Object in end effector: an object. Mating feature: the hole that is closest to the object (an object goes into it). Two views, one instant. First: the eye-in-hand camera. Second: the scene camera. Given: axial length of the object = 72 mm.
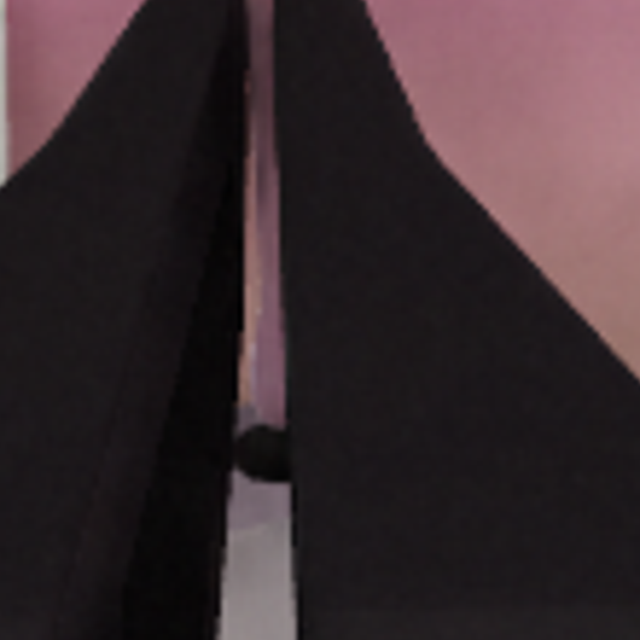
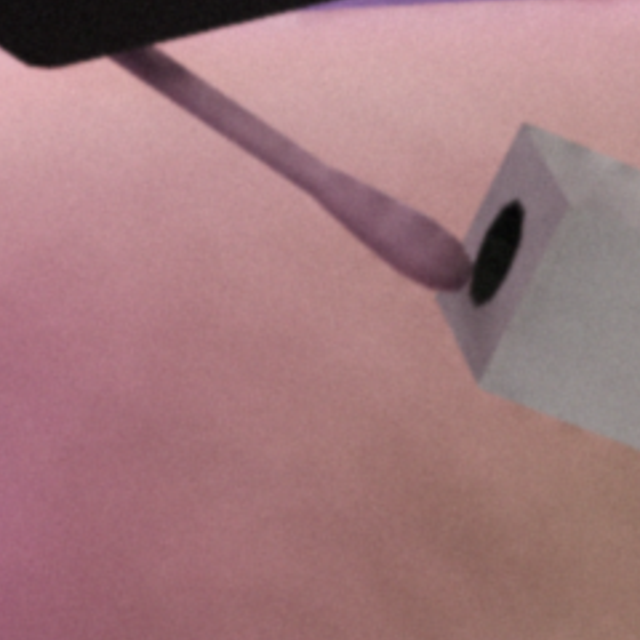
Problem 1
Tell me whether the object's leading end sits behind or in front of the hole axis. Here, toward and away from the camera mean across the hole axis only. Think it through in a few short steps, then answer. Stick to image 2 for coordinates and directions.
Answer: Image 2: leading end at (466, 281), hole at (496, 253)
Image 1: leading end at (280, 419), hole at (279, 451)
Let g be the gap along the axis, d the offset away from image 2's camera, and s the offset downward in image 2
s ≈ 2.5 mm
In image 2 it looks 1.2 mm out along the axis: 0.95 g + 0.33 d = 1.2
In image 1 it looks 0.1 mm across the axis (right is positive): 0.8 d - 0.6 s = 0.1
Solving: g = 0.6 mm, d = 2.0 mm
So: Behind
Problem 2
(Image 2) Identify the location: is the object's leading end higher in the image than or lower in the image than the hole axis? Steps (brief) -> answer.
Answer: Leading end at (466, 281), hole at (496, 253)
Gap along the axis ≈ 0.6 mm
Pushed straight in, it lands at (474, 284)
Its miss has a component of 37.1 px toward the bottom of the picture
Scale that way ≈ 15.1 px/mm
Offset = 37.1 / 15.1 = 2.5 mm
So: Lower
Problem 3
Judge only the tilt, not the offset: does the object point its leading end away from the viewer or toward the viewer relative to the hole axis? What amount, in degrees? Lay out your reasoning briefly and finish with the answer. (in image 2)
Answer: If it were straight, the object would be seen about 71° from end-on
It's seen about 62° from end-on
Its tail end leans 71 - 62 = 9° toward the viewer, so its leading end points away from the viewer
So: 9 deg away
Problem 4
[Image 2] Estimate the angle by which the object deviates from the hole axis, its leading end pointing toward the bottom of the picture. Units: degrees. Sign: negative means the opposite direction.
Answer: 12
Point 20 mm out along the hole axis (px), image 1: (273, 221)
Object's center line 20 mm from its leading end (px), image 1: (273, 239)
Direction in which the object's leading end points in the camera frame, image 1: [-0.04, 0.74, 0.67]
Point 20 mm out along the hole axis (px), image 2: (219, 143)
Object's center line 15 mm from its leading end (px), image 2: (295, 163)
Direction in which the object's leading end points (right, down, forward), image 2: [0.68, 0.48, 0.55]
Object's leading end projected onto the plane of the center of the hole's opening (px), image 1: (280, 425)
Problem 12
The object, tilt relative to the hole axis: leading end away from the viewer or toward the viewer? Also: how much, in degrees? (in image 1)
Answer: 15 deg away
